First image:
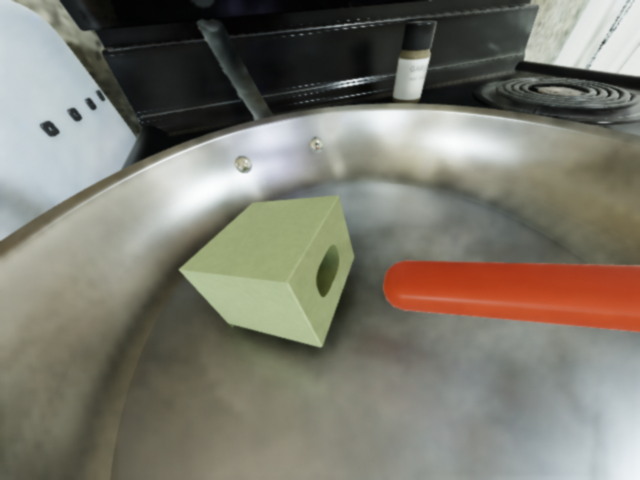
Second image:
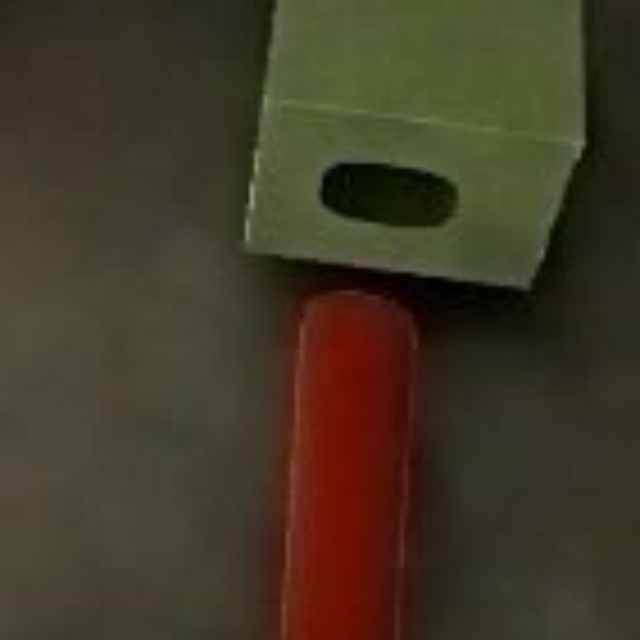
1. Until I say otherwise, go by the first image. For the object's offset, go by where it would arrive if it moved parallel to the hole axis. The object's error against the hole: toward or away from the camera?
Toward
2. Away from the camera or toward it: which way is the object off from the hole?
toward
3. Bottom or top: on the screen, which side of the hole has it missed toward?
bottom
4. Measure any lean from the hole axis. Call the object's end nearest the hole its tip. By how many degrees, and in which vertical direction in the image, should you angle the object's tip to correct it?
2° up
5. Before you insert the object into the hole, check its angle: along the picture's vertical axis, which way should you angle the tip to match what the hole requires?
Up
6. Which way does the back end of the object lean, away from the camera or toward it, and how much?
Toward the camera, 2 degrees.
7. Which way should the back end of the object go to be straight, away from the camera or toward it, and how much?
Away from the camera, 2 degrees.
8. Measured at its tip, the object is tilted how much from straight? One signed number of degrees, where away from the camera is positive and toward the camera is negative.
+2°
